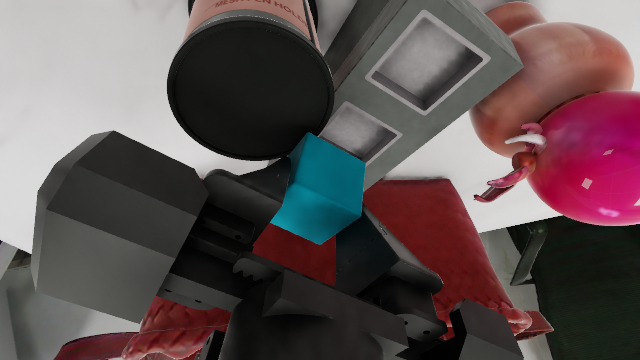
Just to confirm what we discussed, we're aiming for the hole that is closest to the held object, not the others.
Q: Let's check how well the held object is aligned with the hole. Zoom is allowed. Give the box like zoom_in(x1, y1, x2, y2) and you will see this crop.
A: zoom_in(180, 40, 440, 300)
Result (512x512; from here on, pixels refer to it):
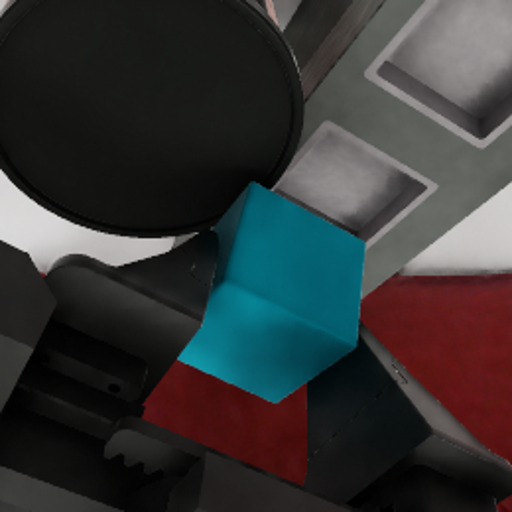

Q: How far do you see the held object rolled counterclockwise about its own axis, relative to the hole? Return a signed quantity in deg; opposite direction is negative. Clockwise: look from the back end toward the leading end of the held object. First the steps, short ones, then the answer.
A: Across its leading end, its midline runs from x=220, y=217 to x=327, y=277
Matched to the hole, that would run from x=220, y=216 to x=326, y=277
So it's rolled about 0°
=> 0

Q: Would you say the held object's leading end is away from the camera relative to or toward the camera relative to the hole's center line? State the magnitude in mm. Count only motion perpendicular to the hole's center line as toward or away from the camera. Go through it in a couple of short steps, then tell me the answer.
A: Leading end at x=275, y=248, hole at x=342, y=195
Gap along the axis ≈ 38.1 mm
Pushed straight in, it lands at x=294, y=173
Its miss has a component of 11.6 px toward the camera
Scale that way ≈ 2.14 px/mm
Offset = 11.6 / 2.14 = 5.4 mm
=> 5.4 mm toward

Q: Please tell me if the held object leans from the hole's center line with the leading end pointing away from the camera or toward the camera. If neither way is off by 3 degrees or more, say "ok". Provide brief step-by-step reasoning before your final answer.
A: If it were straight, the held object would be seen about 46° from end-on
It's seen about 46° from end-on
Its back end leans 46 - 46 = 0°
=> ok

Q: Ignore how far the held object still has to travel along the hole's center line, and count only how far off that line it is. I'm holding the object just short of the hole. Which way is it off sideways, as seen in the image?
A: Left.

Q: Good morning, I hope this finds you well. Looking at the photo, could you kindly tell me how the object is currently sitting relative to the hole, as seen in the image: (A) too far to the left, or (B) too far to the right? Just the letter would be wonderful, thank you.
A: A
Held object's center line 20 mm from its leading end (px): x=263, y=294
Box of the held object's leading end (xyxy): [191, 173, 367, 308]
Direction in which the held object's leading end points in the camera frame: [0.18, -0.73, 0.66]
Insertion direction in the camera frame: [0.18, -0.73, 0.66]
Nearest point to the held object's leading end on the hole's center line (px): x=329, y=271
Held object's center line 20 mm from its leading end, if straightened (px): x=263, y=295
